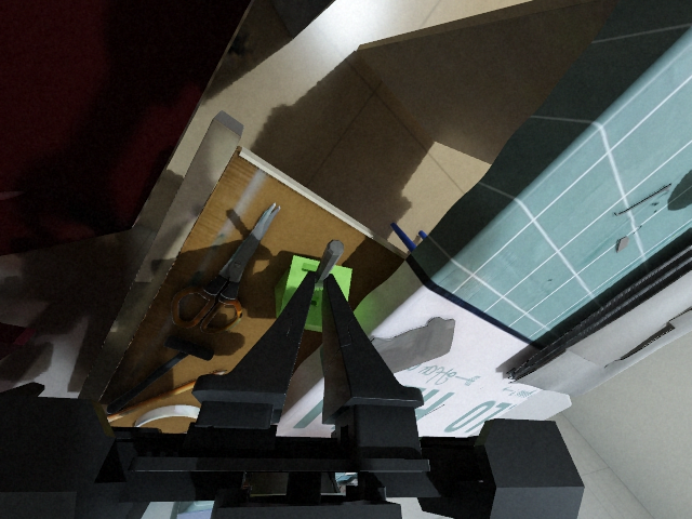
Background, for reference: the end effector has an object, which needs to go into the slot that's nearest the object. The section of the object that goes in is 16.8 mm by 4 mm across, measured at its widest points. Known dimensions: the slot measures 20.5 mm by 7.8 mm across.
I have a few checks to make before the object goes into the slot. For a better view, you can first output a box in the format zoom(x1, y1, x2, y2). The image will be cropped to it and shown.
zoom(240, 230, 350, 340)
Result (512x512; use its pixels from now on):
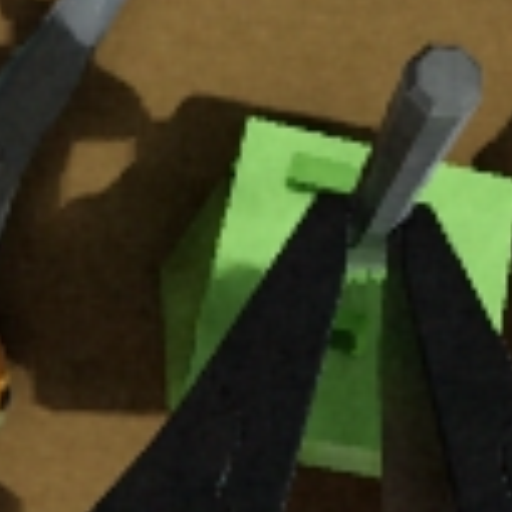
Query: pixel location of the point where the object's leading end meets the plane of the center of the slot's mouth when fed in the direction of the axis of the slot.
(312, 321)
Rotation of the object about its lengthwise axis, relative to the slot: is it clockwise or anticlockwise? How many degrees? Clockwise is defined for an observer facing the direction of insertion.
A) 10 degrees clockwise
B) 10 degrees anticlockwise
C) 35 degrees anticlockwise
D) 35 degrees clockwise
B
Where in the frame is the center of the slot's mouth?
(312, 324)
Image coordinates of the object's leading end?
(343, 272)
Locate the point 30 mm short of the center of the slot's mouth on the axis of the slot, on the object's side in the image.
(337, 283)
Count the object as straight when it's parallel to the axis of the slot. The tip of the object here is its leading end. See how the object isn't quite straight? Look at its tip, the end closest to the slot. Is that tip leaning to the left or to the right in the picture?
Right
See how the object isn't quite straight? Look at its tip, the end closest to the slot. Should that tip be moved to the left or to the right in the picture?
Left
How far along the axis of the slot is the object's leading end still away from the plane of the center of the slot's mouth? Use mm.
Unclear when looking along the axis: probably 16 to 39 mm. A side view would settle it.
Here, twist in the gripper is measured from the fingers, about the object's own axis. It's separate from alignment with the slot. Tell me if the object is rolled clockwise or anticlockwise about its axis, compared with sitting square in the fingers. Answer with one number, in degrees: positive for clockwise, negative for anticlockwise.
-6
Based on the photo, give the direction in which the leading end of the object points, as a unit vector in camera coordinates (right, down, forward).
[-0.22, 0.29, 0.93]
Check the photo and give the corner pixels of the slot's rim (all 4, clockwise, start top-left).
(260, 291), (371, 315), (363, 356), (250, 334)
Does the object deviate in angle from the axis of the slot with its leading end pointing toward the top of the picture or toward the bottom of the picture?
Up
